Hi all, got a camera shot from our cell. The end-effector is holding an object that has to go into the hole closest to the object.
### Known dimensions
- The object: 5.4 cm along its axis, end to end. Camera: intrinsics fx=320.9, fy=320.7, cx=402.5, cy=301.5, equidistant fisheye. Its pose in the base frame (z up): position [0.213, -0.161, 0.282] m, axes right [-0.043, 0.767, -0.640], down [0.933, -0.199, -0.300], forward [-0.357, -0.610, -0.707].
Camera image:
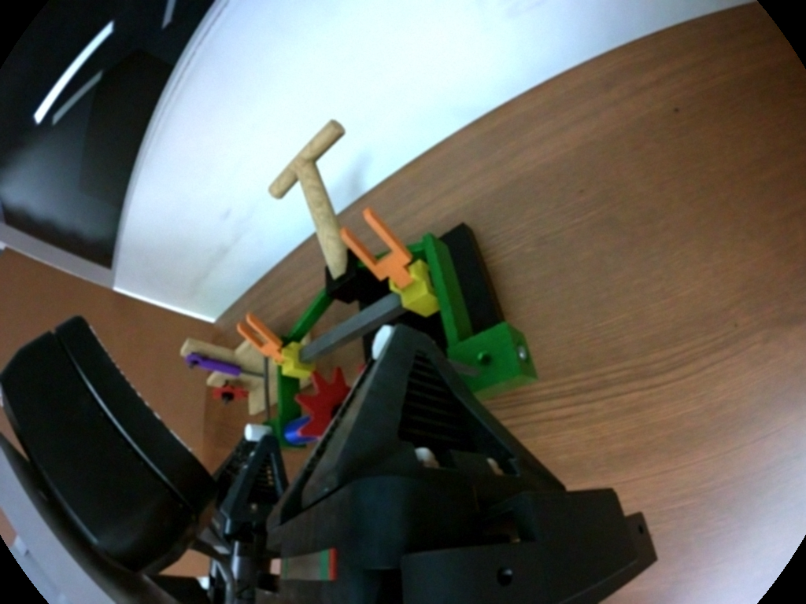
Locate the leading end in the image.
[480, 373]
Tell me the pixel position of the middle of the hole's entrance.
[485, 359]
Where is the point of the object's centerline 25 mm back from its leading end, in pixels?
[439, 361]
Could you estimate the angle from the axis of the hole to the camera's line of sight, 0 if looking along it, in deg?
27.5
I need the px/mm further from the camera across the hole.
1.8
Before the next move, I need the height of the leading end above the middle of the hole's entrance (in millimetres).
4
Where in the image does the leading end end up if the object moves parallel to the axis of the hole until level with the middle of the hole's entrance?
[483, 374]
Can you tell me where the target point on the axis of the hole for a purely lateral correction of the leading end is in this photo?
[481, 357]
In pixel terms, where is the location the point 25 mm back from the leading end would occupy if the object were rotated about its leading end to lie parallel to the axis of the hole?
[453, 366]
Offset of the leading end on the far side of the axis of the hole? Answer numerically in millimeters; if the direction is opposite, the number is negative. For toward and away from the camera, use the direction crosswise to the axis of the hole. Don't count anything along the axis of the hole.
-2
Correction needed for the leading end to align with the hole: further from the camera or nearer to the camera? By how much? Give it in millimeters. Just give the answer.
2 mm further
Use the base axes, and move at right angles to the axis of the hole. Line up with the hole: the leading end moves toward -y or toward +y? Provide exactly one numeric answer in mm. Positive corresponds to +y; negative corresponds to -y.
1
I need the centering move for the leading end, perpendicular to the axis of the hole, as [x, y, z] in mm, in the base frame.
[-7.6, 0.9, 0.0]
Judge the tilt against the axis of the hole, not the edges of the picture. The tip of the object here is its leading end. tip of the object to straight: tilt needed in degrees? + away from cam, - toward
+20.4°
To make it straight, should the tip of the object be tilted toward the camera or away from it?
The tip should be tilted 20.4° away from the camera.
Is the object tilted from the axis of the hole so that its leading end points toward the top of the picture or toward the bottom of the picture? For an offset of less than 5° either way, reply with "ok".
ok
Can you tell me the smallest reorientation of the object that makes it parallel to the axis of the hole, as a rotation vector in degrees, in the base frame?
[-19, 8, 0]
